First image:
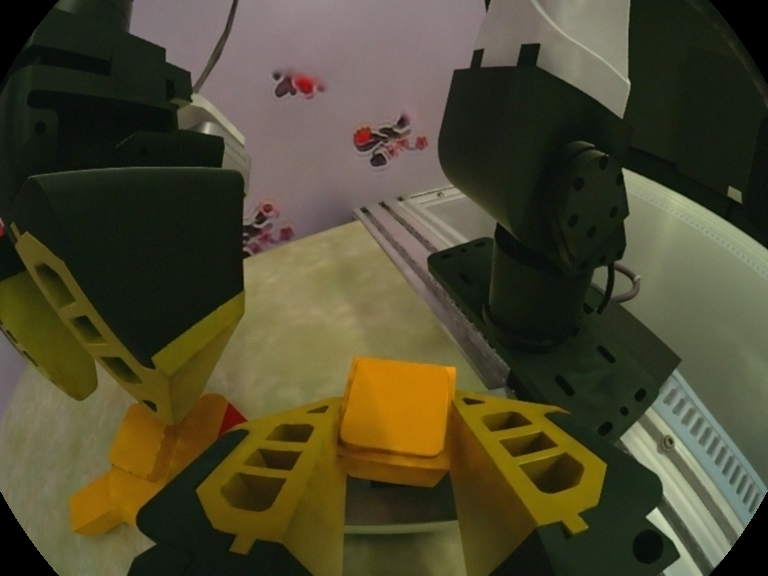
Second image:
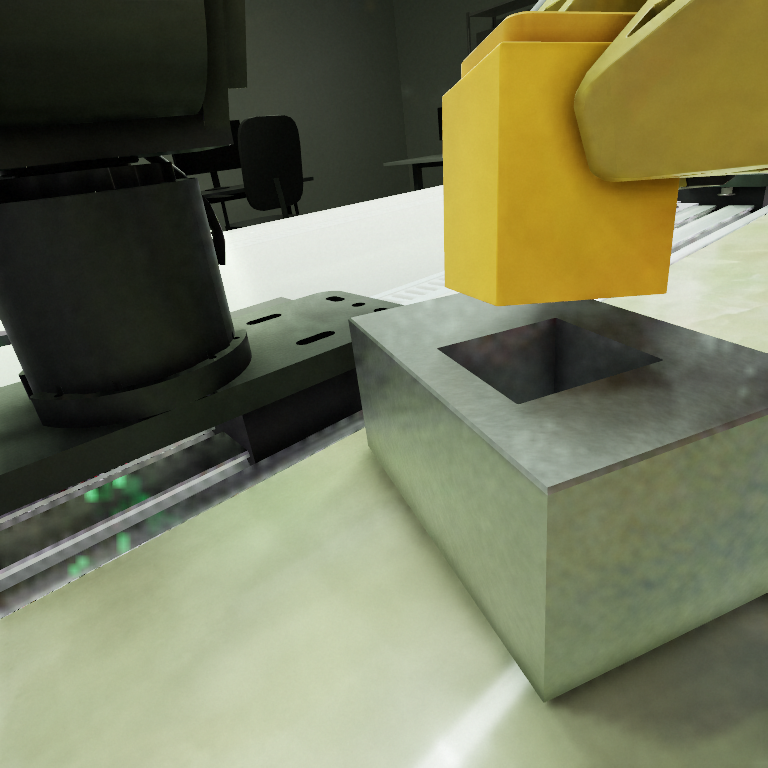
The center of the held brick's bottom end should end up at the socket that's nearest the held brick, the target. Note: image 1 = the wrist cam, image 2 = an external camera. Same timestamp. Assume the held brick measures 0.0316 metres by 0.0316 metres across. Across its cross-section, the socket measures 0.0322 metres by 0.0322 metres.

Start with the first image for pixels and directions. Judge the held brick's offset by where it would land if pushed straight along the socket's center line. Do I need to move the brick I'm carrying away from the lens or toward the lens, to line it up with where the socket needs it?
I need to move it away from the lens.
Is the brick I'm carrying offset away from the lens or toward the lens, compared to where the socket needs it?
It's offset toward the lens.
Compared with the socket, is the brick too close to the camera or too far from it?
Too close
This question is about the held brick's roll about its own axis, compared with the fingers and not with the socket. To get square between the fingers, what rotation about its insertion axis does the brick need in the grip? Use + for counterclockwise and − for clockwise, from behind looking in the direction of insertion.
11°
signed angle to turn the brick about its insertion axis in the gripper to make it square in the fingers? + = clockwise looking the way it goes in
-11°
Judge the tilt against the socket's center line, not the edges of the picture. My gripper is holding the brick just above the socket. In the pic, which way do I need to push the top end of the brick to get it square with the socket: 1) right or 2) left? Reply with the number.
2
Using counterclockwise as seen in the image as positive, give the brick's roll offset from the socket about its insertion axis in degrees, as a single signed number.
-10
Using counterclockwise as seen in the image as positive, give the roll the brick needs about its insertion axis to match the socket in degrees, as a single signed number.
10
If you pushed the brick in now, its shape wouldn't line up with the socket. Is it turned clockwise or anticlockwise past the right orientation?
It's turned clockwise past it.
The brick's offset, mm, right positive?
1 mm
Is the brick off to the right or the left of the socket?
It's off to the right.
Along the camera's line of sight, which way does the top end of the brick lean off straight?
Toward the camera
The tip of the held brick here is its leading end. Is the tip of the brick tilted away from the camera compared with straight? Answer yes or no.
yes
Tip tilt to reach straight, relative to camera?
8° toward the camera.
